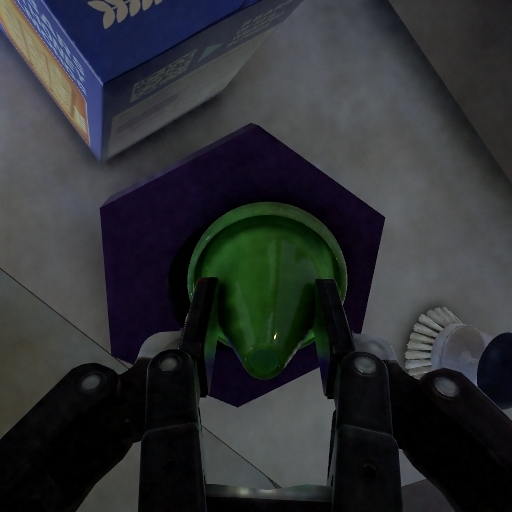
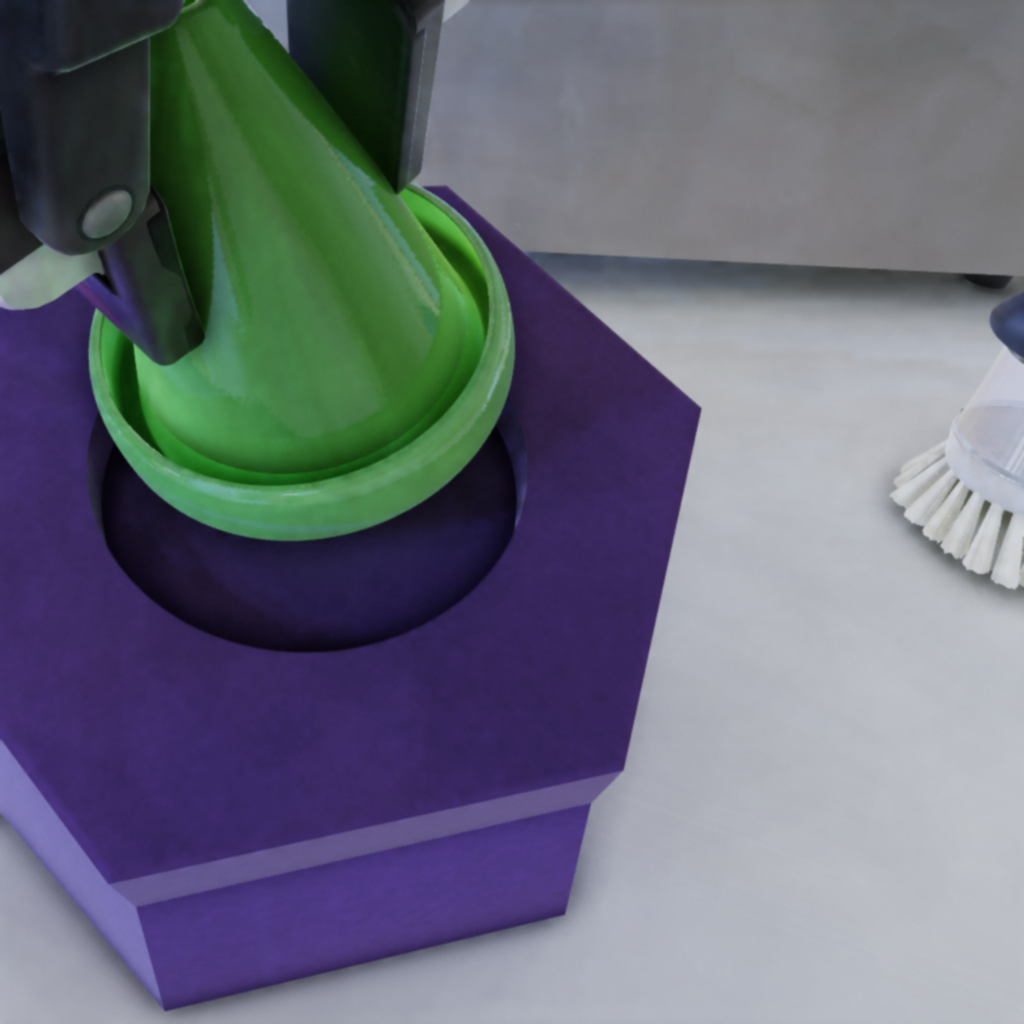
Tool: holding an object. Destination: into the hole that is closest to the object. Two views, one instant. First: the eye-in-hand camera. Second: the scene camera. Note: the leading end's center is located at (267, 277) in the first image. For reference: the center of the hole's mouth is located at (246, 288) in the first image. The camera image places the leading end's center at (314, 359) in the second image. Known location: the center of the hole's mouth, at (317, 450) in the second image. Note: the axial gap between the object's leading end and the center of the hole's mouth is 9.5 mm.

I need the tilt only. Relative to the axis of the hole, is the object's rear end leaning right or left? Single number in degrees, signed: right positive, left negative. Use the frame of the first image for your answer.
-9

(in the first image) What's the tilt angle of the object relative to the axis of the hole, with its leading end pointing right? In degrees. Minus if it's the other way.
9

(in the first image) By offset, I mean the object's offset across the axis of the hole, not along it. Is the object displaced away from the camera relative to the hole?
No

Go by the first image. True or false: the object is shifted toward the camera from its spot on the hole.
True

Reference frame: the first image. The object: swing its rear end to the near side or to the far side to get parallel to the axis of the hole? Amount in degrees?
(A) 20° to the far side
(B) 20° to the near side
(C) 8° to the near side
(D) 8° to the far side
D

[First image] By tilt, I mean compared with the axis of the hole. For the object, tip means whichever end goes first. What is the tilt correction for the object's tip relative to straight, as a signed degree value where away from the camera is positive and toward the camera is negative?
-8°

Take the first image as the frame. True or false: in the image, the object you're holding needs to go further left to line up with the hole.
True

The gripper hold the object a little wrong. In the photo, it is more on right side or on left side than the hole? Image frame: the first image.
Right side
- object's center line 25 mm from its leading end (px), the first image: (266, 300)
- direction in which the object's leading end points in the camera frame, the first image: [0.04, -0.30, 0.95]
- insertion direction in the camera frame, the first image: [-0.15, -0.37, 0.91]
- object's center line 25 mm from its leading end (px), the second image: (279, 264)
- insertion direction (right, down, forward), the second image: [-0.16, 0.50, 0.85]
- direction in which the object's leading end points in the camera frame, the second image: [0.02, 0.43, 0.90]
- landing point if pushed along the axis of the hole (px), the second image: (315, 392)
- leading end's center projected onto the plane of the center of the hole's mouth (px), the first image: (263, 269)

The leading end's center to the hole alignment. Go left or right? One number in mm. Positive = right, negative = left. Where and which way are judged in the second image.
0
